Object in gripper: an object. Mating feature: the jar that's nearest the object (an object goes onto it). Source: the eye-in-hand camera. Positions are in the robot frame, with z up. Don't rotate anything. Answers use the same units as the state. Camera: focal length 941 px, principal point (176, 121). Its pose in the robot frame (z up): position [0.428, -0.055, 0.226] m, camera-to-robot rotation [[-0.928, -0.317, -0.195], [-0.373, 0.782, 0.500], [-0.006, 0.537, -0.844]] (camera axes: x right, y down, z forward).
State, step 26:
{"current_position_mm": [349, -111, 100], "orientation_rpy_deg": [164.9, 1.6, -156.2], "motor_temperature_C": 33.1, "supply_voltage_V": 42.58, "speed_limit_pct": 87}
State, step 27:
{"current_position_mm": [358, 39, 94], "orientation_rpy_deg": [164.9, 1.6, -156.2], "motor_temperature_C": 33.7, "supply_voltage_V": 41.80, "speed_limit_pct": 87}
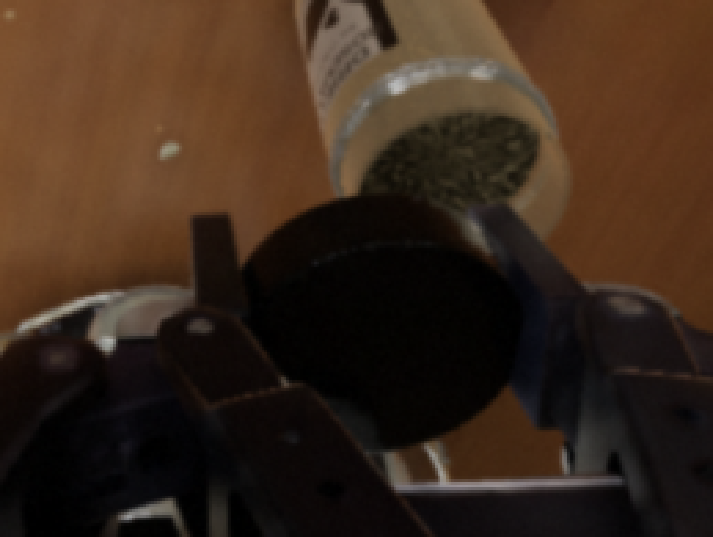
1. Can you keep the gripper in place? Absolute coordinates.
[358, 39, 94]
